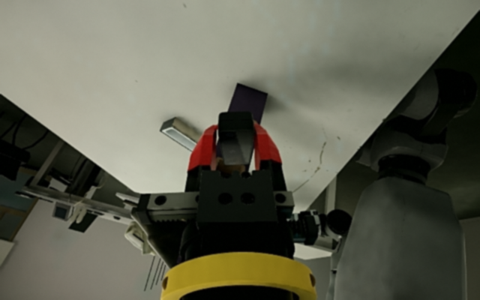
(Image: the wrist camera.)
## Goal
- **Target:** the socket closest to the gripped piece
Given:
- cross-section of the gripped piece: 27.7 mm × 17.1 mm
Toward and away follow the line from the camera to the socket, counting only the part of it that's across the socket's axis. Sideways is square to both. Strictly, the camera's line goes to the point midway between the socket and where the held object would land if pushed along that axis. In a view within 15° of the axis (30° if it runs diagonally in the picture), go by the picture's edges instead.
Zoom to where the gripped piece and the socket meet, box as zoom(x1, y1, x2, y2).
zoom(190, 110, 290, 210)
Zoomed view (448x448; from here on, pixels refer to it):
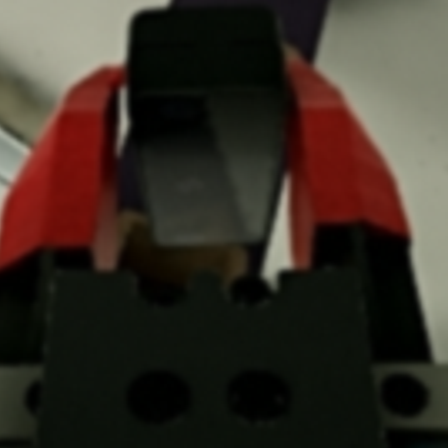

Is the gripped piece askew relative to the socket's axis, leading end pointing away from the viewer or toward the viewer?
Away

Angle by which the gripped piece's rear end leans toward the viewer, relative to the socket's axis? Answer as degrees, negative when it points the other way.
9

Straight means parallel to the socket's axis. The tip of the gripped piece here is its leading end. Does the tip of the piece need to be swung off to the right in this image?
No.

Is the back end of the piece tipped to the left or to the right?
left

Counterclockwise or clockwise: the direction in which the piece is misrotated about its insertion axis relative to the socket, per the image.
counterclockwise

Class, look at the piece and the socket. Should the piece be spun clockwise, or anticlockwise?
clockwise

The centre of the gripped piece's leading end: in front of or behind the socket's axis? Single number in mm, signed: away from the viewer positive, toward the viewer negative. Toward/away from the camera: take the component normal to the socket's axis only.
8.9

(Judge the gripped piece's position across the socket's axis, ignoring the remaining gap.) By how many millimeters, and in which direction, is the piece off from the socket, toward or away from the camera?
8.9 mm away from the camera
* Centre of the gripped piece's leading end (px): (208, 214)
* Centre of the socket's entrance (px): (173, 271)
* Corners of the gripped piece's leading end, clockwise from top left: (157, 183), (256, 180), (260, 245), (158, 249)
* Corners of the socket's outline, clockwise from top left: (127, 218), (238, 254), (220, 325), (105, 288)
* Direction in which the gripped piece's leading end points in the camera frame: [-0.01, 0.34, 0.94]
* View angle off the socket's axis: 21 deg
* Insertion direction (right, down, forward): [-0.21, 0.40, 0.89]
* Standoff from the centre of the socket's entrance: 21.5 mm
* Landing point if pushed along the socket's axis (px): (192, 245)
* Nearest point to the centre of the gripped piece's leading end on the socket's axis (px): (188, 242)
